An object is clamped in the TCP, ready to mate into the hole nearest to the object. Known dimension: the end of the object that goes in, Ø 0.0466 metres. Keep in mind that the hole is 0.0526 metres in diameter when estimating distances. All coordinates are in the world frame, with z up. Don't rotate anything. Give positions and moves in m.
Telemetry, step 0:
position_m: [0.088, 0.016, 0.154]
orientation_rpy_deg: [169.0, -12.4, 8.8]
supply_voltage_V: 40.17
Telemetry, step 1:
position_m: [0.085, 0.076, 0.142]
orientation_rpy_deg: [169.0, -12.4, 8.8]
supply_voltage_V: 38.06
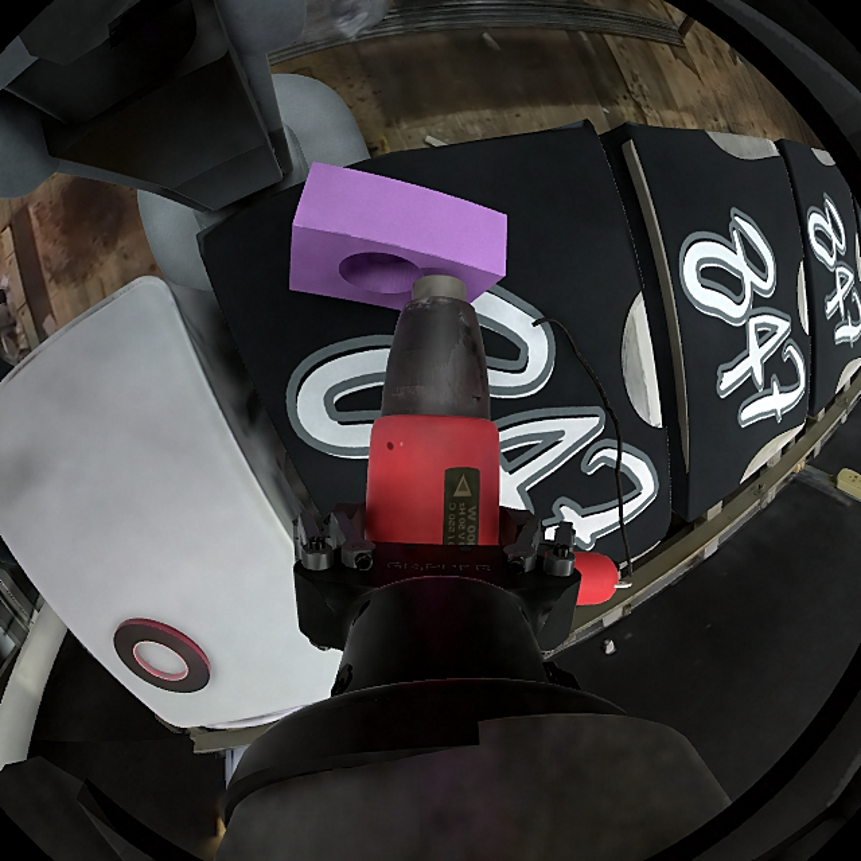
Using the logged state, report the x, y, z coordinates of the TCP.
[0.085, 0.076, 0.142]
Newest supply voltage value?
38.06 V
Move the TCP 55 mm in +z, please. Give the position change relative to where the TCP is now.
[0.000, 0.000, 0.055]
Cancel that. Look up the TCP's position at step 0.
[0.088, 0.016, 0.154]
